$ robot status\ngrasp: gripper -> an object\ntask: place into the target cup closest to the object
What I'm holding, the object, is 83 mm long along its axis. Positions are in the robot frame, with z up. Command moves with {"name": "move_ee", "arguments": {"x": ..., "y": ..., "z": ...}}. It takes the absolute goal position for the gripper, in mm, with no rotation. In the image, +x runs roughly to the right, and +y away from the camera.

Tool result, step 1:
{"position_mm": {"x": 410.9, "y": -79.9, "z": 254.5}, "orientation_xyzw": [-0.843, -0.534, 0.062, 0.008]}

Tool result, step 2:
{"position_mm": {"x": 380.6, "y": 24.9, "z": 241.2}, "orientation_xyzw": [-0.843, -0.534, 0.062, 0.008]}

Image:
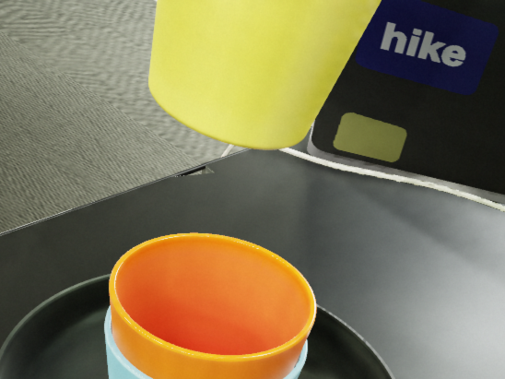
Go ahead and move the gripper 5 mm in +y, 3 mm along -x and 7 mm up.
{"name": "move_ee", "arguments": {"x": 377.6, "y": 29.9, "z": 248.2}}
